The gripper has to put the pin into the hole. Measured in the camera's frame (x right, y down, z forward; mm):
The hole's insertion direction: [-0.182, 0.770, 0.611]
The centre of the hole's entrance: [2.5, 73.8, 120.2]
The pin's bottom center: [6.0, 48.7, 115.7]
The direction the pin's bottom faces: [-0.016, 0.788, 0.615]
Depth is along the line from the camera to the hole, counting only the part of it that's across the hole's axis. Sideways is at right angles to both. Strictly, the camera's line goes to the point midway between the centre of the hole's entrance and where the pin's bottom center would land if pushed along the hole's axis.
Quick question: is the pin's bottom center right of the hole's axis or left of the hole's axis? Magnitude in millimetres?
5.8 mm left
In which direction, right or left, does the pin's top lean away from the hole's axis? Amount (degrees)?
9° left
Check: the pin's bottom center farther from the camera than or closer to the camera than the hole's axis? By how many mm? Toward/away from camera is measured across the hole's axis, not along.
10.5 mm farther
